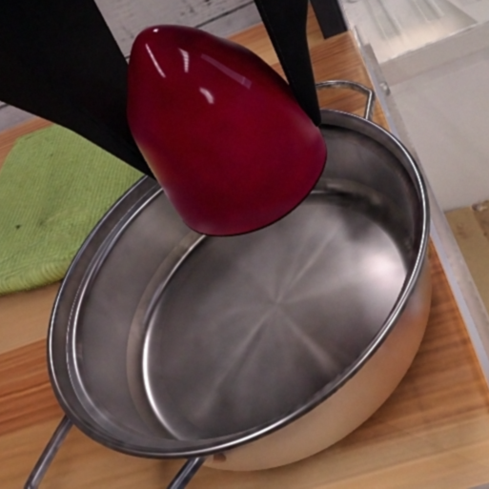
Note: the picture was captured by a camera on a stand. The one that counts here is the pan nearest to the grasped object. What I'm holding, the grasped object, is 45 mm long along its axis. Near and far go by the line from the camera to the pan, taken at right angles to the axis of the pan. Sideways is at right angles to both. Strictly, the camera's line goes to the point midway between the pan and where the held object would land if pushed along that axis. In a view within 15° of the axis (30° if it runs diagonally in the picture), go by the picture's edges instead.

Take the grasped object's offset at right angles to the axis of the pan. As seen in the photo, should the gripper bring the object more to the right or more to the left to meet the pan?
It should bring it more to the left.
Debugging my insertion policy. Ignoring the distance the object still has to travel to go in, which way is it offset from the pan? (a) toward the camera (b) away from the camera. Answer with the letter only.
b
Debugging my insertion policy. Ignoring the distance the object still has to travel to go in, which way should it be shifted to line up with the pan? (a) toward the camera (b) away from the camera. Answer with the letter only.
a
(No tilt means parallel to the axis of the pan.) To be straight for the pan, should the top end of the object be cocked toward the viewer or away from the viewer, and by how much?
Away from the viewer, 3.8°
